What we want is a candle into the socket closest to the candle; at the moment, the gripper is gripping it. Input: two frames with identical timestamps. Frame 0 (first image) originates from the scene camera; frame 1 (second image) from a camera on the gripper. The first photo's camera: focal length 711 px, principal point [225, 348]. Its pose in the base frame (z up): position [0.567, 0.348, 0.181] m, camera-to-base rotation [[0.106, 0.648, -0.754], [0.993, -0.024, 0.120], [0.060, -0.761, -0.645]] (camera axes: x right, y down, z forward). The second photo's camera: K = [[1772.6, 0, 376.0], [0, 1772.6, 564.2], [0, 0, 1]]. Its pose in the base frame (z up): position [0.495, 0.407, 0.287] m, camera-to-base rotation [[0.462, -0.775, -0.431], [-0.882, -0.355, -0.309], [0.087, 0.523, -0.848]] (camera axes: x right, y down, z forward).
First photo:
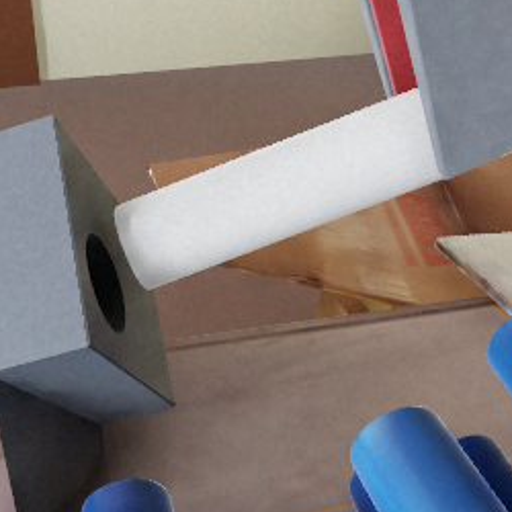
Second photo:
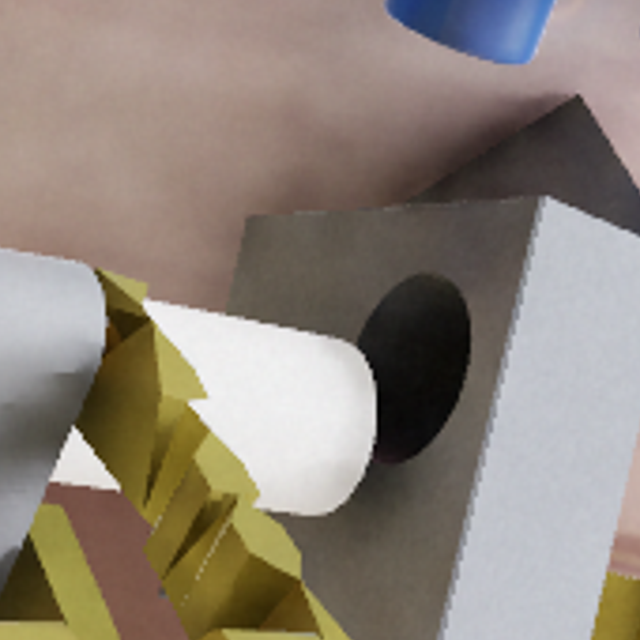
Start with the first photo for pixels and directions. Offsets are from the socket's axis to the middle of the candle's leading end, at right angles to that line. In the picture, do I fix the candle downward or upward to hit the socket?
Fix it downward in the picture.
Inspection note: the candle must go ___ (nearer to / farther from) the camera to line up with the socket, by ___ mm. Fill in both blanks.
Nearer to, 9 mm
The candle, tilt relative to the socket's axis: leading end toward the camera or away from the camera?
toward
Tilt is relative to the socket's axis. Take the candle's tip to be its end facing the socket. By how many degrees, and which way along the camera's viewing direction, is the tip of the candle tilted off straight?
3° toward the camera
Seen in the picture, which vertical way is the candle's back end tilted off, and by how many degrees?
Up, 5°
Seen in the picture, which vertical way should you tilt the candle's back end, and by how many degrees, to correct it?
Down, 5°
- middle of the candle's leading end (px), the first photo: [131, 249]
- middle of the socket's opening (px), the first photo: [106, 283]
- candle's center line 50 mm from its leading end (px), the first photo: [310, 180]
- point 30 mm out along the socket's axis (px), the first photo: [219, 251]
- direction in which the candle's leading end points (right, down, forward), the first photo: [-0.94, 0.34, 0.10]
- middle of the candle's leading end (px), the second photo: [328, 428]
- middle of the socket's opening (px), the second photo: [405, 368]
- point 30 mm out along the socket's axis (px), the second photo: [215, 305]
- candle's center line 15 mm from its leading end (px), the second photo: [231, 411]
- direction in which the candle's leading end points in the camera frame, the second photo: [0.80, 0.09, 0.59]
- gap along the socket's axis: 7 mm
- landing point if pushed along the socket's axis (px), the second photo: [367, 439]
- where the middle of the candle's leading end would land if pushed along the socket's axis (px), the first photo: [107, 256]
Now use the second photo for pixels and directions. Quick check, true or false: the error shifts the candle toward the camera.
False
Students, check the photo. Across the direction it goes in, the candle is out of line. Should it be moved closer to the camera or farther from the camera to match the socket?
Closer
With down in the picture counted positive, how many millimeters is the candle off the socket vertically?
11 mm
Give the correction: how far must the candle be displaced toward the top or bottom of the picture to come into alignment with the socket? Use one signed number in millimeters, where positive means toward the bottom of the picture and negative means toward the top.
-11 mm
